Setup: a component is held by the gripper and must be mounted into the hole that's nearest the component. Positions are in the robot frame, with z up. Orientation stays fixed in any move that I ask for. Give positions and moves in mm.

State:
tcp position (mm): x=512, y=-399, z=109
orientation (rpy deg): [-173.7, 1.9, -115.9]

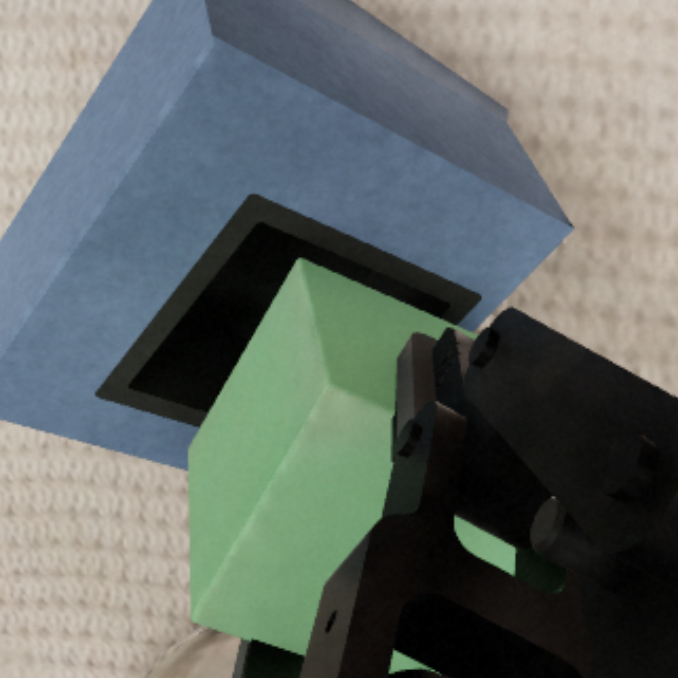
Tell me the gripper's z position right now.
109
